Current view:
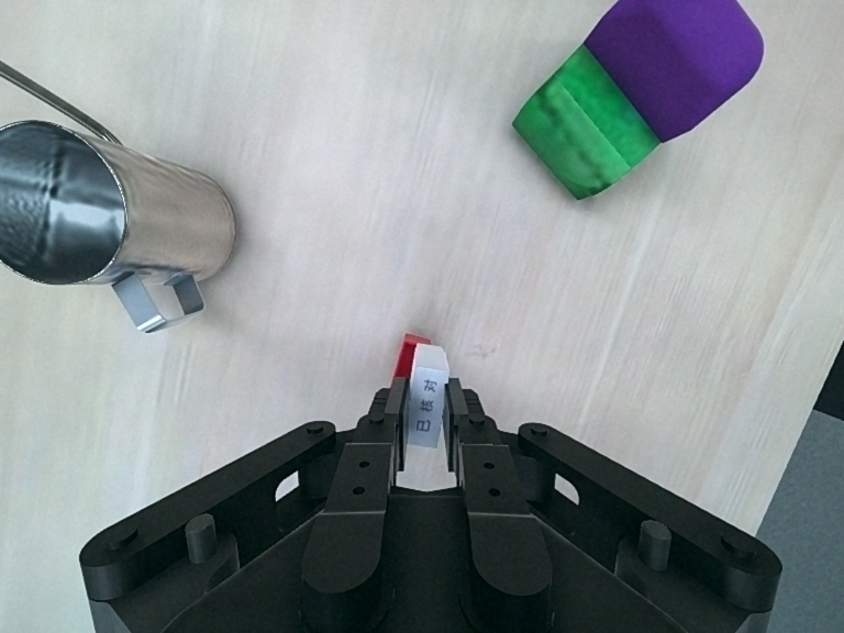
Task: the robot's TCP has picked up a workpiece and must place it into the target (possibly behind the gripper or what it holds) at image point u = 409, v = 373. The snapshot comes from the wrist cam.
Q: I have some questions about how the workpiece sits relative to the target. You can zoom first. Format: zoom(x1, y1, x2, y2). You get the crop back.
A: zoom(340, 330, 480, 470)
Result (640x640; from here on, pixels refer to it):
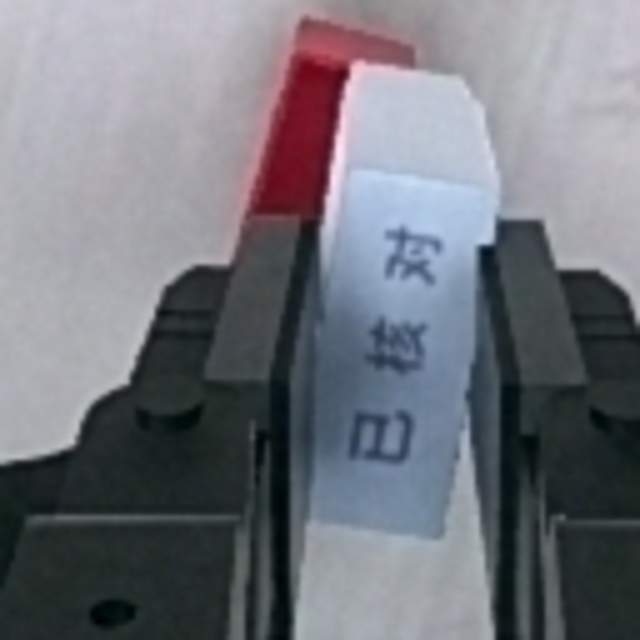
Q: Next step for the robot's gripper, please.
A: Swing the workpiece's rear end 5 degrees farther from the camera, pivoting on its leading end. Roll it 7 degrees clockwise, as seen from its rear end. Shift the workpiece 8.9 mm left and 0.9 mm farther from the camera. Then push it straight in.
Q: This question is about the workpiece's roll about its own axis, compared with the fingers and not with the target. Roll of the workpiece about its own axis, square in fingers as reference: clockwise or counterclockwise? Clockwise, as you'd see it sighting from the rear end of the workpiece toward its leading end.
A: Clockwise
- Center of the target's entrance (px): x=320, y=198
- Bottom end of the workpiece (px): x=388, y=199
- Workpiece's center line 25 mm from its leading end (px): x=390, y=250
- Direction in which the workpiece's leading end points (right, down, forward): [0.00, -0.07, 1.00]
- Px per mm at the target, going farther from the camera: 7.3
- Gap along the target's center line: 2.5 mm
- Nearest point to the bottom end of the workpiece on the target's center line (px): x=319, y=204
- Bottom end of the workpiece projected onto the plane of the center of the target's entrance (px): x=388, y=193
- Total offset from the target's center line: 9.0 mm
